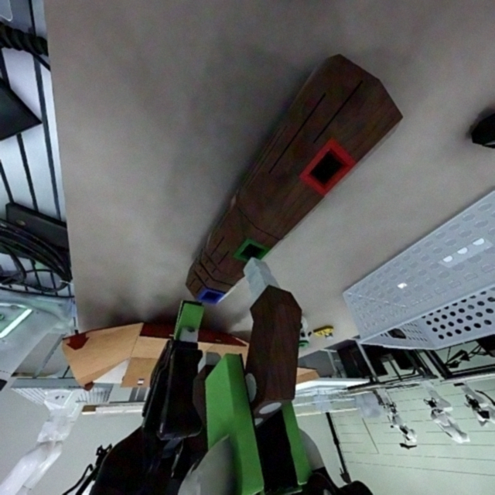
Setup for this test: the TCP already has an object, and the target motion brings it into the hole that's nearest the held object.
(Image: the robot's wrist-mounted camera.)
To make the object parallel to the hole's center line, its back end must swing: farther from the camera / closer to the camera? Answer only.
Farther
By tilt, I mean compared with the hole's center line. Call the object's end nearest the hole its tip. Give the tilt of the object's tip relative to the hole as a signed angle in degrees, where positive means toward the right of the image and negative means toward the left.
-11°
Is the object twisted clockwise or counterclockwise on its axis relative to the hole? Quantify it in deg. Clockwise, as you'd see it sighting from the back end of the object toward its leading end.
2° clockwise
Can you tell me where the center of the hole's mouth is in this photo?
(251, 253)
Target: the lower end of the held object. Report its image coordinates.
(253, 263)
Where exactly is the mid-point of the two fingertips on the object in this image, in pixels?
(241, 368)
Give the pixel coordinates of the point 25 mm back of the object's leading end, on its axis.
(264, 288)
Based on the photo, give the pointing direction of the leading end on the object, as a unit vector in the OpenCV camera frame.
[-0.24, -0.50, 0.84]
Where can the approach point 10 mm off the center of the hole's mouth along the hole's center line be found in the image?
(252, 263)
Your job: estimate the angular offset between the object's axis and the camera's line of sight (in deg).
39
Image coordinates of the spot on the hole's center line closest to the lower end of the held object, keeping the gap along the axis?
(253, 263)
